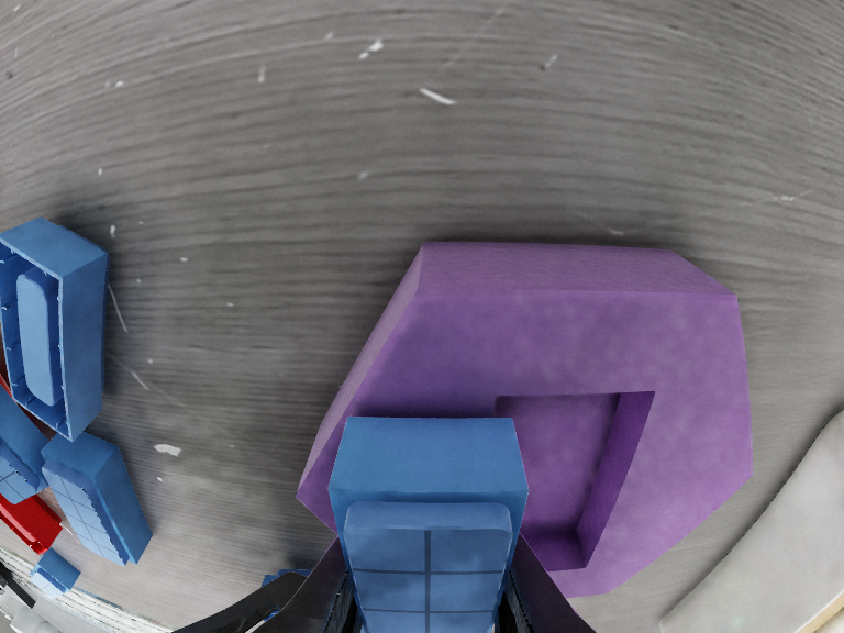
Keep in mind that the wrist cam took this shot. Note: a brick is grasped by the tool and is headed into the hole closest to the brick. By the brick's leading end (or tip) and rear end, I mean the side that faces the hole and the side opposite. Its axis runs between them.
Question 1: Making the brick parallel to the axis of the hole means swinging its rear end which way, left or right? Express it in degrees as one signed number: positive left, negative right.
1

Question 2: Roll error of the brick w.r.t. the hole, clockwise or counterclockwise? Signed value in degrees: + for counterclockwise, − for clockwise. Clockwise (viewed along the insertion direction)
0

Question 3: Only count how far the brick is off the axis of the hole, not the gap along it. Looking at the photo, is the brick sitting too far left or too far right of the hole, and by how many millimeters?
Too far left, 29.6 mm

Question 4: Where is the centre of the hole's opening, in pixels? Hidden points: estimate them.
(552, 504)

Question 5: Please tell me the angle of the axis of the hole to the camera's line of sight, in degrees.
52

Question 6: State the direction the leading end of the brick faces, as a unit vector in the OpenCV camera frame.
[0.03, -0.41, 0.91]

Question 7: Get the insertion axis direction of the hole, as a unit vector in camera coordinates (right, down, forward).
[0.04, -0.43, 0.90]

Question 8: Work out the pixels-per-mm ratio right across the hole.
4.1

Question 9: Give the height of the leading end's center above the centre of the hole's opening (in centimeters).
0.23

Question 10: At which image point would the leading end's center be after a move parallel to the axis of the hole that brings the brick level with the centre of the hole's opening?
(429, 514)

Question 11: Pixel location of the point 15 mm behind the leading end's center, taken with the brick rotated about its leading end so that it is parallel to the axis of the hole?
(427, 574)

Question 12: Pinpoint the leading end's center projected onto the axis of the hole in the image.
(554, 511)
